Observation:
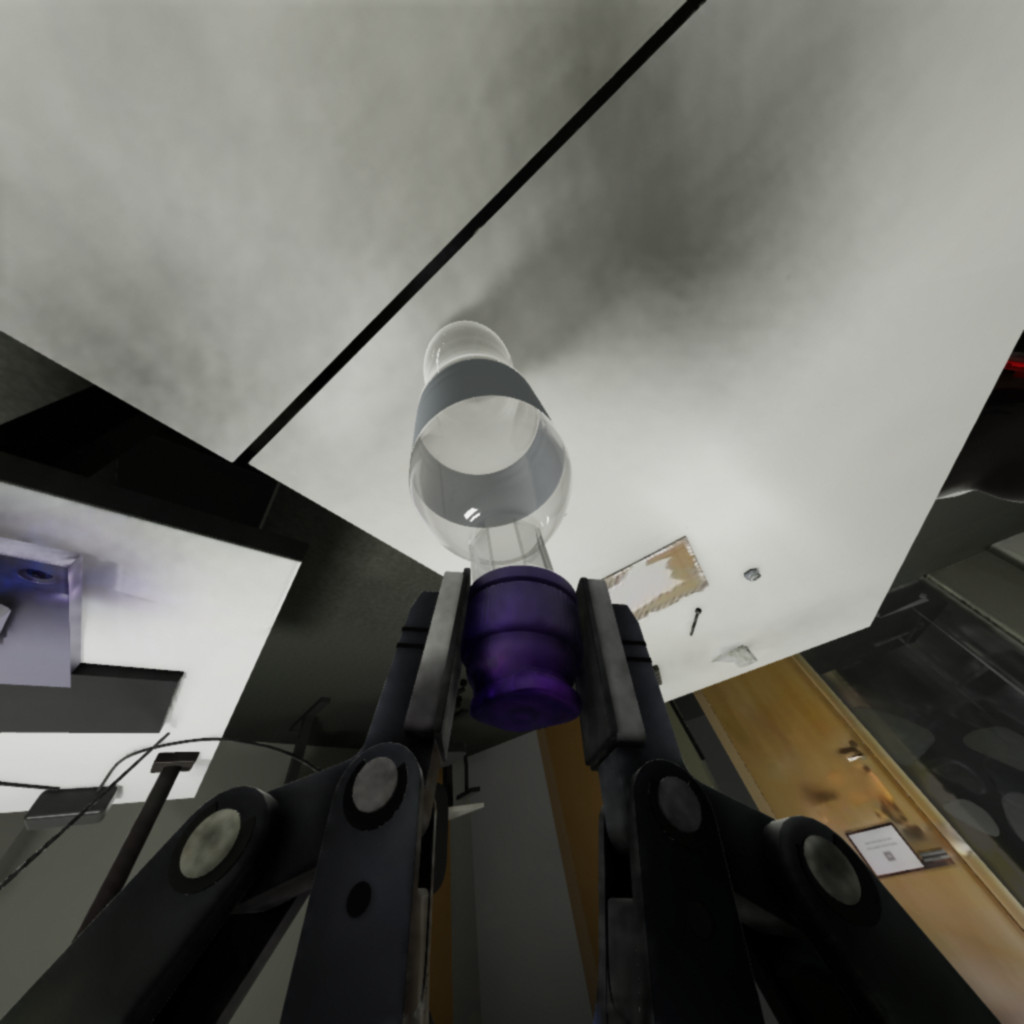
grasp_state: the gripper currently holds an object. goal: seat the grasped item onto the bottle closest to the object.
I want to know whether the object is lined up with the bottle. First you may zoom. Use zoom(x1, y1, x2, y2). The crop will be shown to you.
zoom(380, 510, 620, 750)
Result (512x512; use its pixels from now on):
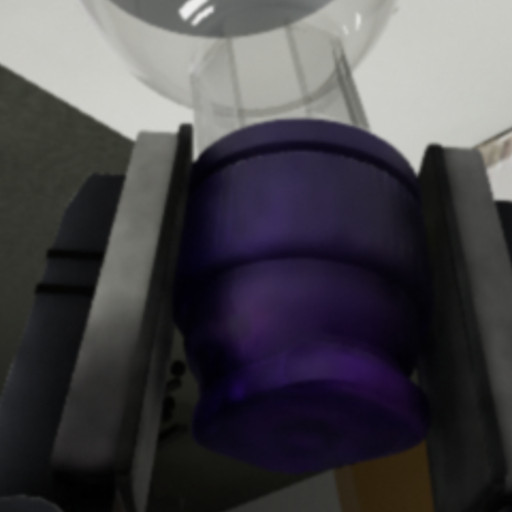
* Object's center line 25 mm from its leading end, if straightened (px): [347, 401]
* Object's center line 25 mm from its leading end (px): [301, 398]
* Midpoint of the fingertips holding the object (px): [303, 179]
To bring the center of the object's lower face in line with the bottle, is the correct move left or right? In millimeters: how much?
Left, 1 mm
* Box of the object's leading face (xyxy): [185, 115, 419, 263]
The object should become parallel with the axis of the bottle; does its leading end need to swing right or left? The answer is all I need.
Left
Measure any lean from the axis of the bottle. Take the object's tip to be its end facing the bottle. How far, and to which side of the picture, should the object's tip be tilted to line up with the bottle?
11° to the left
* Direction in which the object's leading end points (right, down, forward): [0.03, -0.61, 0.80]
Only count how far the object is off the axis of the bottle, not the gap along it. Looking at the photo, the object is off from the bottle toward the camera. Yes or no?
Yes
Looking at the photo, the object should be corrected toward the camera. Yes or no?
No
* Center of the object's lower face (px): [302, 197]
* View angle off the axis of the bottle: 57°
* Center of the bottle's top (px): [292, 171]
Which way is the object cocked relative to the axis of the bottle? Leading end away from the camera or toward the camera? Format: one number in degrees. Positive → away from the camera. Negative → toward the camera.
6
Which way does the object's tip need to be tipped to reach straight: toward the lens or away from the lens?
Toward the lens, by 6°.
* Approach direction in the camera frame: [-0.17, -0.65, 0.74]
